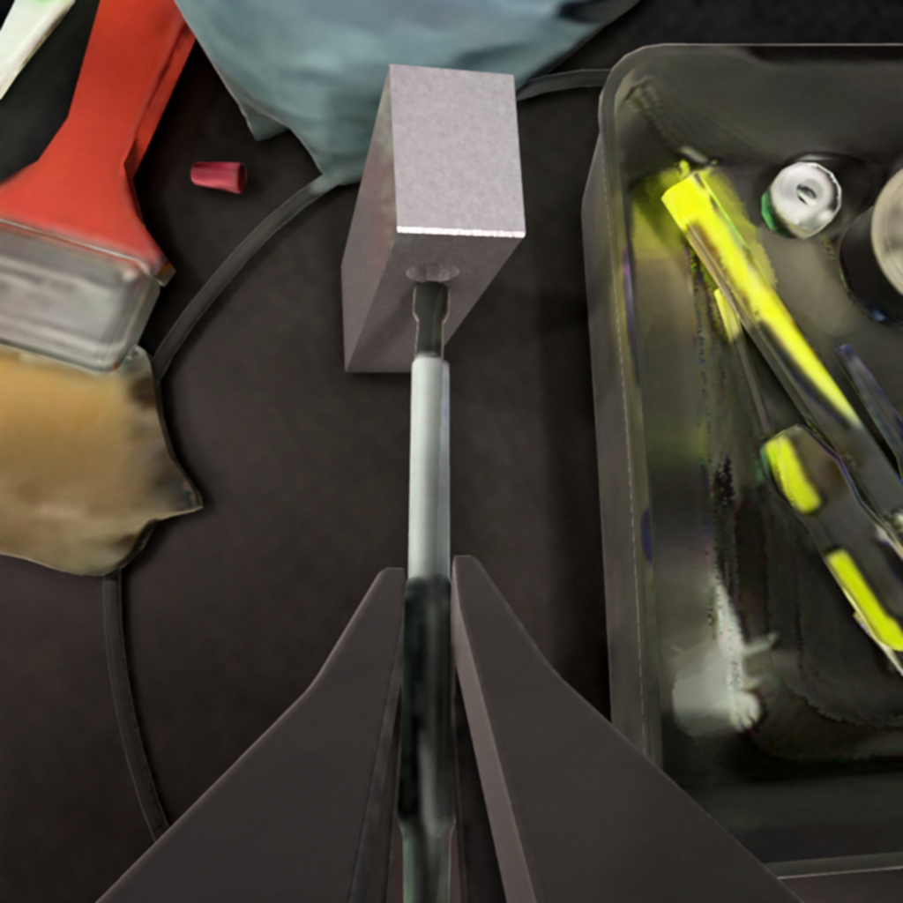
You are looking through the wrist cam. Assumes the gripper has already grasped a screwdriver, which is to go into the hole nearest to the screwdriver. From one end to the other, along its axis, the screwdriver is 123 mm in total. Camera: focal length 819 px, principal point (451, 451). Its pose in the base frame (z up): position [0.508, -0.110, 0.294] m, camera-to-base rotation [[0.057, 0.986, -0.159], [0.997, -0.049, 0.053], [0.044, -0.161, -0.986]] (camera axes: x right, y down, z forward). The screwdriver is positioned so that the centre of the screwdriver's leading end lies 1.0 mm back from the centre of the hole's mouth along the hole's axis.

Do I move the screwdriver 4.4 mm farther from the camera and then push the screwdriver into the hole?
Not yet. That move goes the wrong way. Tilt the screwdriver's tail end 3.2° right and 11.8° farther from the camera, pivoting on its leading end. Move the screwdriver 4.4 mm closer to the camera. Then guide it straight in.
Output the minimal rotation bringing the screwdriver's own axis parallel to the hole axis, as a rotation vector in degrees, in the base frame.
[0, 12, 4]
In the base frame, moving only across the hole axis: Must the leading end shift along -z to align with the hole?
No
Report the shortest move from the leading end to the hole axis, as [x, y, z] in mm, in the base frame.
[0.0, 0.1, 4.4]
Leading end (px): (431, 288)
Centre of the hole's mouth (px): (432, 272)
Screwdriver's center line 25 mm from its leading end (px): (430, 425)
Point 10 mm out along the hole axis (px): (435, 331)
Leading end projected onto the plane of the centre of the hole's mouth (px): (431, 282)
